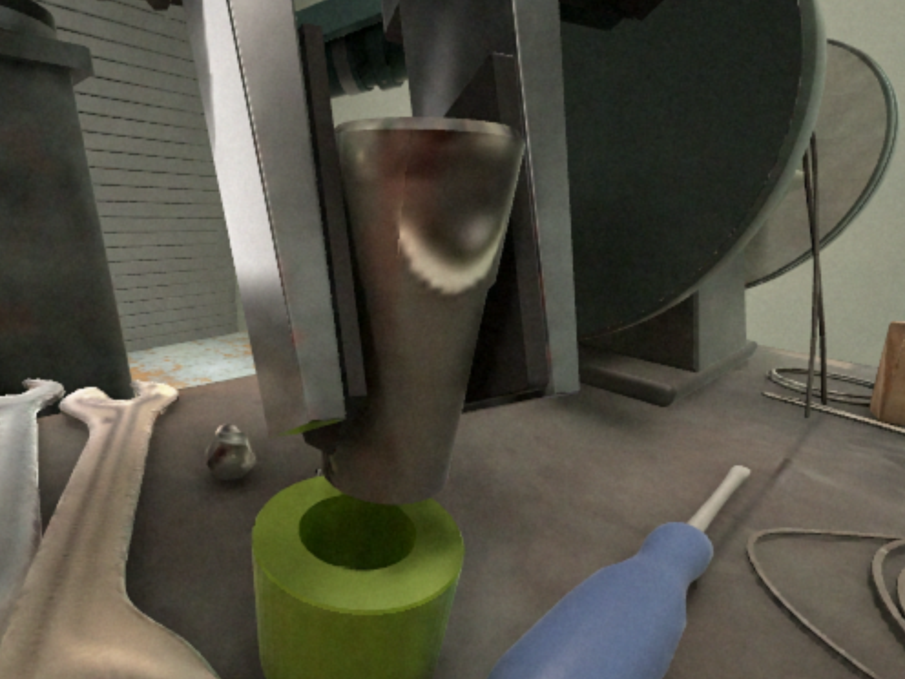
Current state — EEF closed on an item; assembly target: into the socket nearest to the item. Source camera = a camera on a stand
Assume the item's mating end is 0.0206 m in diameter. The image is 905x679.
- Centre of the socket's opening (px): (357, 528)
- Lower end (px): (383, 467)
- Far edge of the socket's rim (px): (361, 494)
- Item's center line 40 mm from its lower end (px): (418, 173)
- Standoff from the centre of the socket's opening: 14.5 mm
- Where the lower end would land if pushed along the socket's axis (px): (375, 536)
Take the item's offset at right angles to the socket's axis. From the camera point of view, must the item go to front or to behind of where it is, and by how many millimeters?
To behind, 1.6 mm
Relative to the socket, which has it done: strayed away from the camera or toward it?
toward
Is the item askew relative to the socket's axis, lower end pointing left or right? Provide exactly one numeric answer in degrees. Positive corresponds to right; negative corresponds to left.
0
